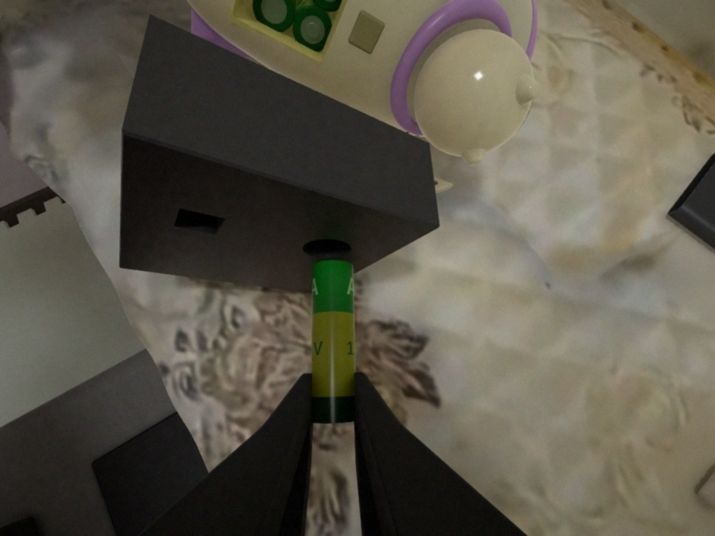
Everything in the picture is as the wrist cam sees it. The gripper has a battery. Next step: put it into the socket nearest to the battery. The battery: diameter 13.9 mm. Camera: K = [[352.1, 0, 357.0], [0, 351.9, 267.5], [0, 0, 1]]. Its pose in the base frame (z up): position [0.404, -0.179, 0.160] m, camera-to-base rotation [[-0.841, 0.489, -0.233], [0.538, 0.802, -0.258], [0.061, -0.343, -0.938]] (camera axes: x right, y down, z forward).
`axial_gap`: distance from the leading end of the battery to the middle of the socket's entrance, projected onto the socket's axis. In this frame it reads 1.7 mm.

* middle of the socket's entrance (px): (327, 249)
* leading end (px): (333, 262)
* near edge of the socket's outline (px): (326, 239)
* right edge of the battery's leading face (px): (353, 262)
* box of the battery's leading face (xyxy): [312, 256, 353, 269]
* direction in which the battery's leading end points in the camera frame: [-0.02, -0.95, 0.31]
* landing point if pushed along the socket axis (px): (333, 258)
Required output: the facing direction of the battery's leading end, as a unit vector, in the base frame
[-0.52, -0.86, 0.03]
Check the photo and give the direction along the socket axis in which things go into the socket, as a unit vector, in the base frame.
[-0.51, -0.86, 0.00]
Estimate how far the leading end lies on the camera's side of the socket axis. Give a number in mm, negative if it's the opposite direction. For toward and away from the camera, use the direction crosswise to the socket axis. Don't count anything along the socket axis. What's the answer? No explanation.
-8.1
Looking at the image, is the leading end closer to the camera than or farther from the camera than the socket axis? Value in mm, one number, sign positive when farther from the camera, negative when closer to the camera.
8.1
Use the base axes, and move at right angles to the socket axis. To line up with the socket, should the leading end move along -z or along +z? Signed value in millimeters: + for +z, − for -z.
8.1
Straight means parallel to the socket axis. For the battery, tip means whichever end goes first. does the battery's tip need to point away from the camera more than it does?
yes
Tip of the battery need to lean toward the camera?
No
